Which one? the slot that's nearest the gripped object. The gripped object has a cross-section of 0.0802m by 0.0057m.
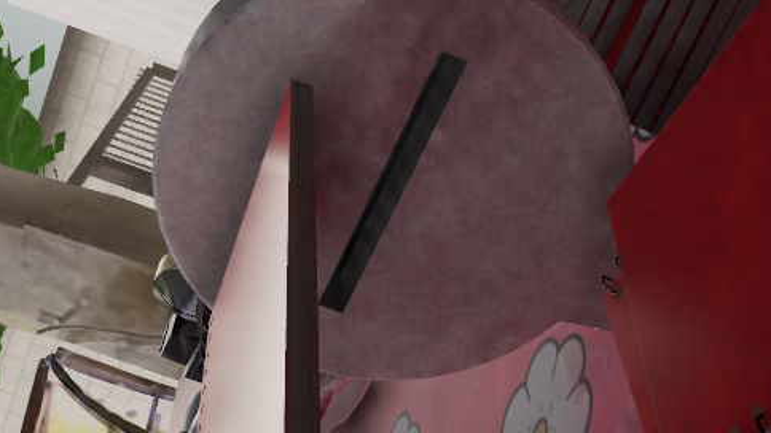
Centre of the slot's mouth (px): (388, 190)
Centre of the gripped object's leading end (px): (257, 210)
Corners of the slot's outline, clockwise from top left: (440, 50), (468, 61), (342, 313), (317, 304)
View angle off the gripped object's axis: 36.4°
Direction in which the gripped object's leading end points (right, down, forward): [0.04, -0.49, 0.87]
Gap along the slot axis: 6.2 mm
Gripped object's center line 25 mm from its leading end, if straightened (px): (251, 263)
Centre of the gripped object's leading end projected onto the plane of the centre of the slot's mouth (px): (259, 198)
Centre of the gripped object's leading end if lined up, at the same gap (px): (389, 201)
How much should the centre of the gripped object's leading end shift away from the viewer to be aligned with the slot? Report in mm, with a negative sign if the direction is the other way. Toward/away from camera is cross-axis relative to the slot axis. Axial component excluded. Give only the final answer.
-3.1
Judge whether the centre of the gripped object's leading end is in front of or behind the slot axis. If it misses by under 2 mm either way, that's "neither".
Behind
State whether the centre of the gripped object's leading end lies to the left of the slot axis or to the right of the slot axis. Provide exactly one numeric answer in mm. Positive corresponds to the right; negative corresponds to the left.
-34.3
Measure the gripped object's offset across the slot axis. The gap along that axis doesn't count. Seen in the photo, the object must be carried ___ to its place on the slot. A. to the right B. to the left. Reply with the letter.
A
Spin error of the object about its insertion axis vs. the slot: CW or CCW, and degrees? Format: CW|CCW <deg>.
CCW 4.6
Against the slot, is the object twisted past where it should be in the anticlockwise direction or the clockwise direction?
anticlockwise
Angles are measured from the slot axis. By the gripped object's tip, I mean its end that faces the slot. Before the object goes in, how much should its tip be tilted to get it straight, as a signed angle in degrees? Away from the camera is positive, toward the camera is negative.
+6.2°
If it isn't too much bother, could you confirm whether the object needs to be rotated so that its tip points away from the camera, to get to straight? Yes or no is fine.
Yes
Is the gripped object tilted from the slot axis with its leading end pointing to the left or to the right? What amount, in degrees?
1.3° left
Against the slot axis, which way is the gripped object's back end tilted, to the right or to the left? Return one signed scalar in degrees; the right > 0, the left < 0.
1.3
